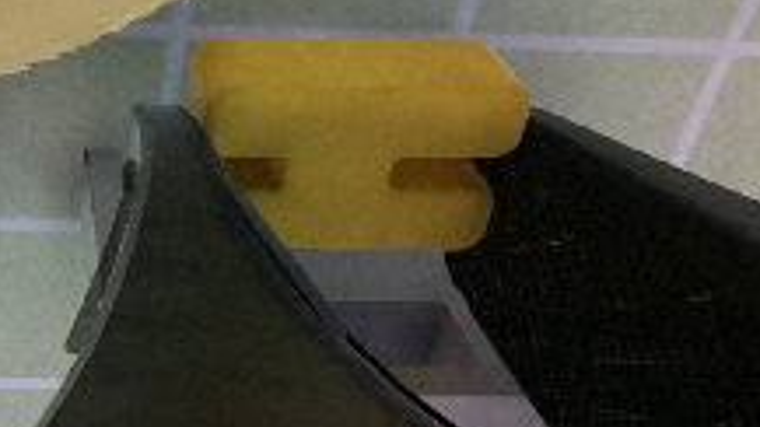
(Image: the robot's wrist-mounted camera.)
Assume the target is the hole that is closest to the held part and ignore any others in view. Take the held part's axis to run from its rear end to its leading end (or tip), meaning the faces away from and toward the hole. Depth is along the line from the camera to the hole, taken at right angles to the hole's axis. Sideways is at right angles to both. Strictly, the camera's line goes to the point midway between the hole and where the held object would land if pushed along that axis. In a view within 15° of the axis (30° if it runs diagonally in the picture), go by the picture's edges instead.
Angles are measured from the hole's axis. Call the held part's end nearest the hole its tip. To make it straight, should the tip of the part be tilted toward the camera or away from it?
The tip should be tilted 4.1° toward the camera.

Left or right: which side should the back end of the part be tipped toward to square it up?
Left

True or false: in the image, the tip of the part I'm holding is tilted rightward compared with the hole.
False

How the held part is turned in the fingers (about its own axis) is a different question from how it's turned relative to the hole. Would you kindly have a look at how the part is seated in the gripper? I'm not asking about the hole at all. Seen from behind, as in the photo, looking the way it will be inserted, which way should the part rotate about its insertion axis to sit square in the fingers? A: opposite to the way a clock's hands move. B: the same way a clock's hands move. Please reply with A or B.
A

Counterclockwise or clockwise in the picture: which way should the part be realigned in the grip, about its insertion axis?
counterclockwise

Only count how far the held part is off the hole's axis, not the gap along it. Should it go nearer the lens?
No

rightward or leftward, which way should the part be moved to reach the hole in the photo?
rightward

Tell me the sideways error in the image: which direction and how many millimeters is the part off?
Left, 3.5 mm
